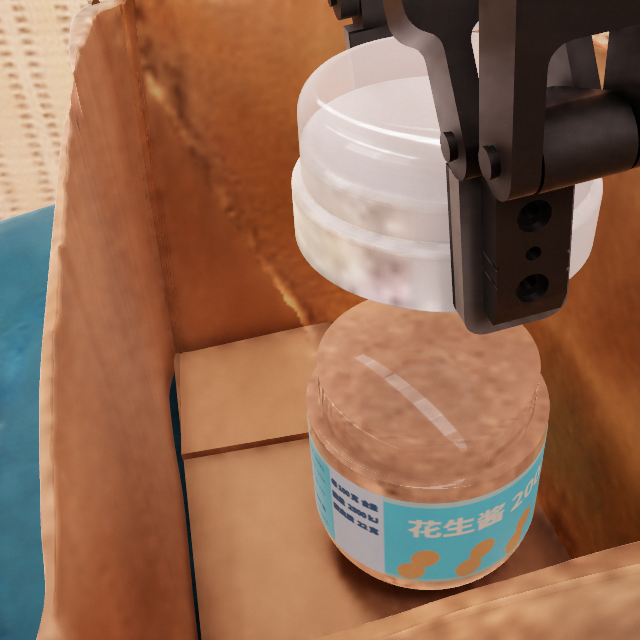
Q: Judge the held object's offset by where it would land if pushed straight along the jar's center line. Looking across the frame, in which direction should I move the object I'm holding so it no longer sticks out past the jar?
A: To the left.
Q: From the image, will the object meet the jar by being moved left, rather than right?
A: Yes
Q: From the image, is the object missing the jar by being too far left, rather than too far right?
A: No
